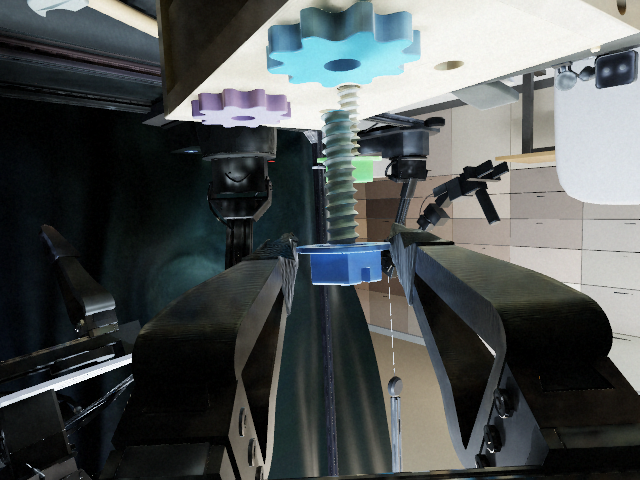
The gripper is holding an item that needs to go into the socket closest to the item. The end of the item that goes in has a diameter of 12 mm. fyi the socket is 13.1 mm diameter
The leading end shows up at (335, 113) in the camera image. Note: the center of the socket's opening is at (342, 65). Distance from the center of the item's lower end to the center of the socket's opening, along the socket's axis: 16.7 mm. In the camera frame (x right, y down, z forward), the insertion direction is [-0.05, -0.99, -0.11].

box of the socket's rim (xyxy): [323, 58, 361, 71]
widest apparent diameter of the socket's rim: 37 px
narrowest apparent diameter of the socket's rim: 13 px
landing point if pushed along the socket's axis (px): (333, 64)
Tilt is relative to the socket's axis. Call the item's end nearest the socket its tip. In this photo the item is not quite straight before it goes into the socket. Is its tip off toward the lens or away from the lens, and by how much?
Away from the lens, 4.4°
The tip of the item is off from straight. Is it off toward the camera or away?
away
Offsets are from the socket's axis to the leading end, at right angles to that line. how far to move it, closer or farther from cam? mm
farther, 2.0 mm
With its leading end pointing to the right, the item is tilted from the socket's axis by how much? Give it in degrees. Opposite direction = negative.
-0.4
